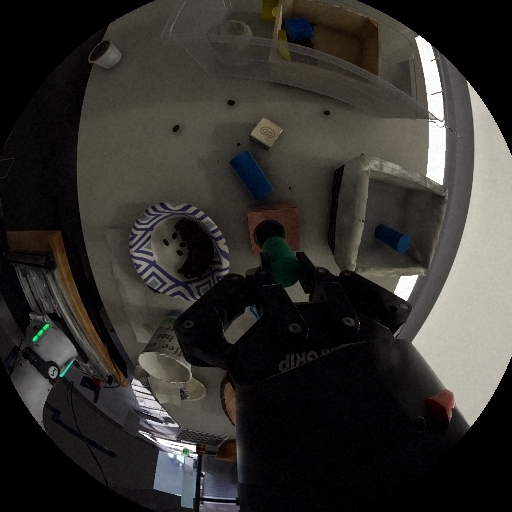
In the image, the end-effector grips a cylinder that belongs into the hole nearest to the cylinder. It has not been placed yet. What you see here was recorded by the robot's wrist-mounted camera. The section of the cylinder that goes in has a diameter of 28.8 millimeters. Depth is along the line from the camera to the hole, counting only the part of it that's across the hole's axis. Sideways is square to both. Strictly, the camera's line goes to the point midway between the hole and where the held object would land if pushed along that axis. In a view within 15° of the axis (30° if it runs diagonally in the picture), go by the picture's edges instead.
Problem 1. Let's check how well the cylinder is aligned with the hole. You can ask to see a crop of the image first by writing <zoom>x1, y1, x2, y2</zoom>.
<zoom>210, 190, 310, 290</zoom>
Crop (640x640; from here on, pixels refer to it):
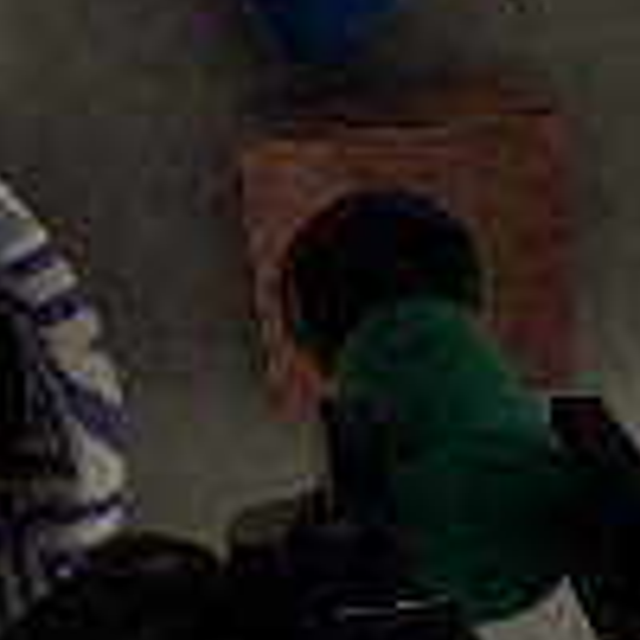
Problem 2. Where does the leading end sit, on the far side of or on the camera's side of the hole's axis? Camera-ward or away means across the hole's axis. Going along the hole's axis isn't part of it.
Far side
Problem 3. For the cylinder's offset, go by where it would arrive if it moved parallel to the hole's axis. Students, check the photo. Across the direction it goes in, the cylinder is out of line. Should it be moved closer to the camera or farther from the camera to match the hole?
Closer
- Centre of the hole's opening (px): [380, 289]
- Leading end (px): [416, 374]
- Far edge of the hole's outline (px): [409, 364]
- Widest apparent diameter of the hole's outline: 173 px
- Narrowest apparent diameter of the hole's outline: 163 px
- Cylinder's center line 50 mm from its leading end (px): [468, 500]
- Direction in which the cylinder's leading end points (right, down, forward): [-0.05, -0.38, 0.92]
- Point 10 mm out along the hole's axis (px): [386, 305]
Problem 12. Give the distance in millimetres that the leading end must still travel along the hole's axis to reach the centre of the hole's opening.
Unclear from this far: roughly 30 to 55 mm. A closer look would settle it.
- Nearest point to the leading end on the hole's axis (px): [402, 348]
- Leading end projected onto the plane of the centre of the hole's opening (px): [392, 313]
